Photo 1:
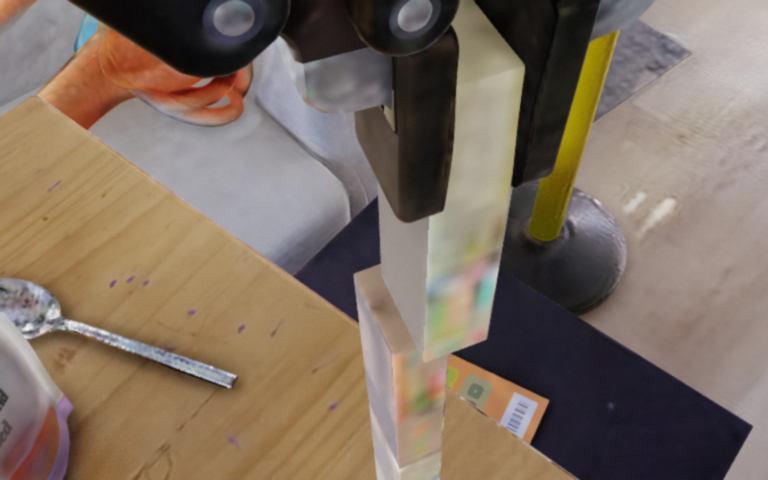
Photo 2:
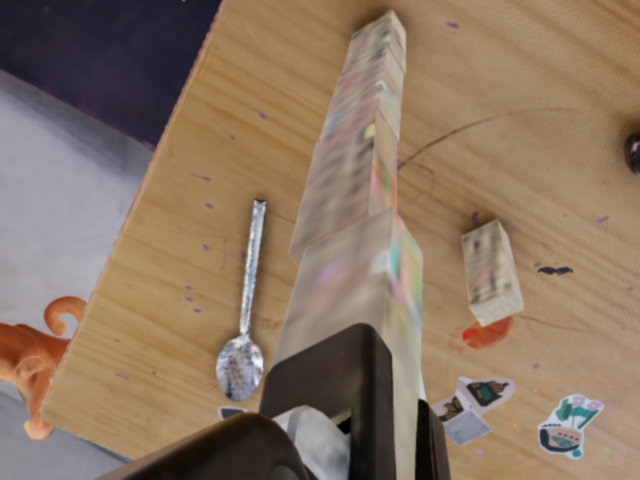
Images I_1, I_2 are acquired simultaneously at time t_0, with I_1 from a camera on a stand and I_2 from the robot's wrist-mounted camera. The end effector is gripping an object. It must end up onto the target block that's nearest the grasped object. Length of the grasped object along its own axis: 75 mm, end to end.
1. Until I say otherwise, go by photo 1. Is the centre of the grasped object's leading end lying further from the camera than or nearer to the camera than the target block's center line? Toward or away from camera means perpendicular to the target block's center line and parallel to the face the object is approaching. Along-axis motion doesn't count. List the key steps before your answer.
Photo 1: leading end at [432, 306], target block at [400, 301]
Photo 2: leading end at [363, 250], target block at [341, 255]
Let g be the gap along the axis, d the offset away from photo 1's camera, and s the offset to the right in photo 1
s ≈ 7.3 mm
In photo 1 it looks -1.2 mm out along the axis: 0.52 g + 0.85 d - 0.03 s = -1.2
In photo 2 it looks 5.1 mm across the axis (right is positive): -0.96 d - 0.26 s = 5.1
Solving: g = 10.0 mm, d = -7.3 mm
Answer: Nearer
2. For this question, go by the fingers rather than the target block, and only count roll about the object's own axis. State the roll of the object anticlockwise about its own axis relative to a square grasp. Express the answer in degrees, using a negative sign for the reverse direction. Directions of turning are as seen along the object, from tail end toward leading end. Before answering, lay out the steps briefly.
Across its leading end, its midline runs from [401, 317] to [463, 295]
Square in the fingers, that would run from [401, 317] to [462, 295]
So it's rolled about 0°
Answer: 0
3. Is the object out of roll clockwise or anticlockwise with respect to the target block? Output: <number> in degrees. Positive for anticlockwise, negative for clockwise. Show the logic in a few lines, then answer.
Across its leading end, its midline runs from [401, 317] to [463, 295]
Matched to the target block, that would run from [401, 318] to [462, 295]
So it's rolled about 1° clockwise
Answer: -1
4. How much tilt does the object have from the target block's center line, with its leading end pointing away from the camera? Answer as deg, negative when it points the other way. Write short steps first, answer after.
If it were straight, the object would be seen about 31° from end-on
It's seen about 32° from end-on
Its tail end leans 32 - 31 = 1° further from the camera, so its leading end points nearer to the camera
Answer: -1
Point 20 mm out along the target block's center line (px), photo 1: [399, 253]
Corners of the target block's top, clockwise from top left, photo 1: [351, 272], [408, 251], [452, 332], [392, 356]
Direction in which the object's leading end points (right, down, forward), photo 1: [0.02, 0.60, 0.80]
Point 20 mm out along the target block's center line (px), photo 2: [334, 301]
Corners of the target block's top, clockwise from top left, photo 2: [286, 254], [366, 212], [397, 256], [318, 295]
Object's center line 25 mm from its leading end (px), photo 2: [354, 313]
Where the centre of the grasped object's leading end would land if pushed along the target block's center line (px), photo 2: [365, 229]
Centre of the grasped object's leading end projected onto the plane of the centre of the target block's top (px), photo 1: [431, 328]
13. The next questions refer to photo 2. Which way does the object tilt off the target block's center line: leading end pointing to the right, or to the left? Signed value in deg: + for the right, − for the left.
1
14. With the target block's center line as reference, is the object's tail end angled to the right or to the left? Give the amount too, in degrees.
1° left
